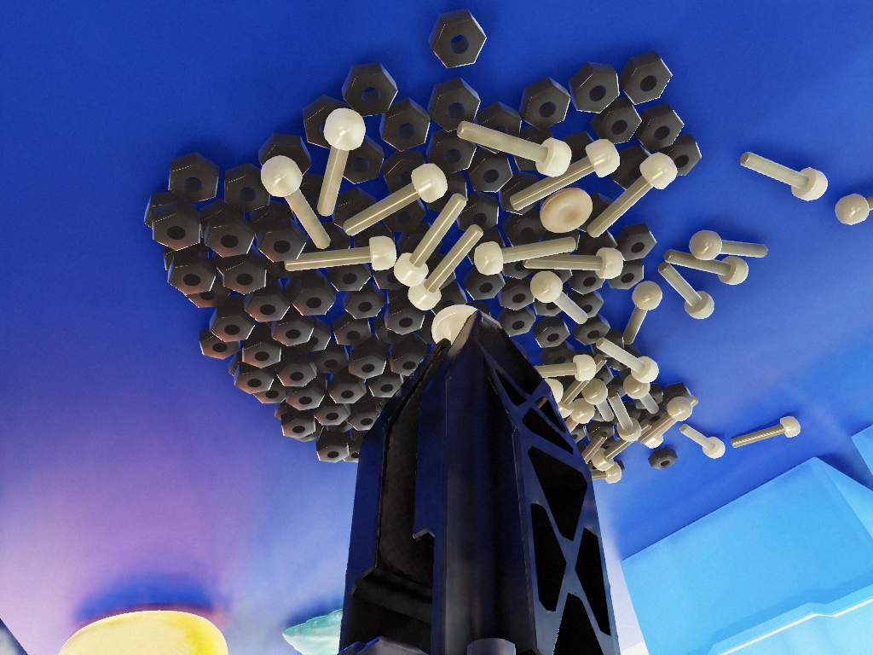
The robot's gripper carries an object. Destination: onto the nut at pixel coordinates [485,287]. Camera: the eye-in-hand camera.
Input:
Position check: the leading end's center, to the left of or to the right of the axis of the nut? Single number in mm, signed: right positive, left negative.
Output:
-7.3

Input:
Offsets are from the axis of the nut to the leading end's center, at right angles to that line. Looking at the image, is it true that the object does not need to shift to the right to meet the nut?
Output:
No

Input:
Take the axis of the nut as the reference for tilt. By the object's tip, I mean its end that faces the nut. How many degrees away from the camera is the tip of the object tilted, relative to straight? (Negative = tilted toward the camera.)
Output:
12°

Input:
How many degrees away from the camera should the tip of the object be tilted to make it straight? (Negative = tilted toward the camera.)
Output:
-12°

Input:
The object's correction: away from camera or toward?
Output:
Toward the camera.

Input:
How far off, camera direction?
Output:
1.1 mm too far from the camera.

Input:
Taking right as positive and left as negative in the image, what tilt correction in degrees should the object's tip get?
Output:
-10°

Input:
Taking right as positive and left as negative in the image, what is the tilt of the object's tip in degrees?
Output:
10°

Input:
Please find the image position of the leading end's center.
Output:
[460, 327]

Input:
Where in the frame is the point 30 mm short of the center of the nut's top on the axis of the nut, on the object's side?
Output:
[525, 404]

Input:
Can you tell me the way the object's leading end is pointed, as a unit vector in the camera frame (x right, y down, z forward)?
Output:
[0.04, -0.64, 0.77]

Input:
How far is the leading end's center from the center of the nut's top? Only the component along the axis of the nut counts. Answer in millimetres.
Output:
7.2 mm

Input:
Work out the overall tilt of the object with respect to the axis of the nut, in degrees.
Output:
16°
